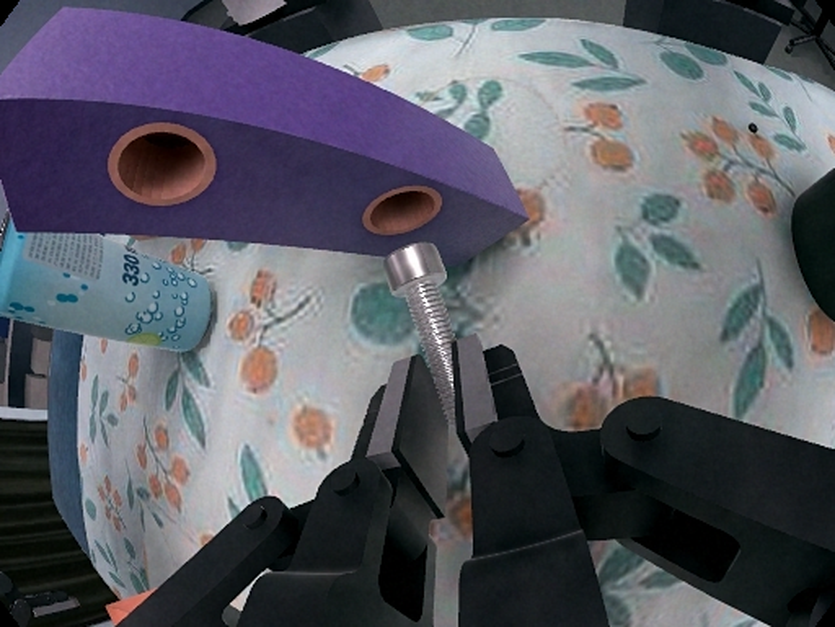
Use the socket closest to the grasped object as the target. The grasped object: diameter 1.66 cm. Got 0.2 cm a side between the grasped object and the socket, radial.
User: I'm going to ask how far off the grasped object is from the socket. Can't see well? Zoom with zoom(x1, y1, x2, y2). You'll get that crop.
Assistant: zoom(210, 120, 550, 460)
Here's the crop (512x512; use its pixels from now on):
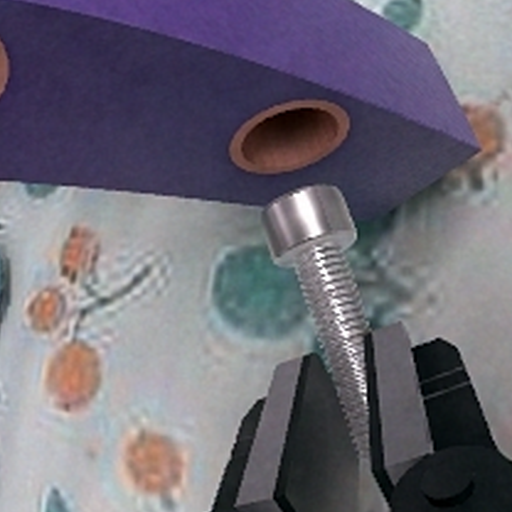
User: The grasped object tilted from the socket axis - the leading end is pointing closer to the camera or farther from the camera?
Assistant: Closer
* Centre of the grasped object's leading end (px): (299, 204)
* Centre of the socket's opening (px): (290, 139)
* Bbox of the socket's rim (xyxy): [240, 107, 338, 167]
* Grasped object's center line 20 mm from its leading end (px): (332, 299)
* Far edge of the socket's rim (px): (297, 163)
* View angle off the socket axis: 57 degrees
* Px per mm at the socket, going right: 4.9
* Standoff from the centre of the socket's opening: 14.4 mm
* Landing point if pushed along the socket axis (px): (281, 144)
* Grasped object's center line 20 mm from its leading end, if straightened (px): (329, 298)
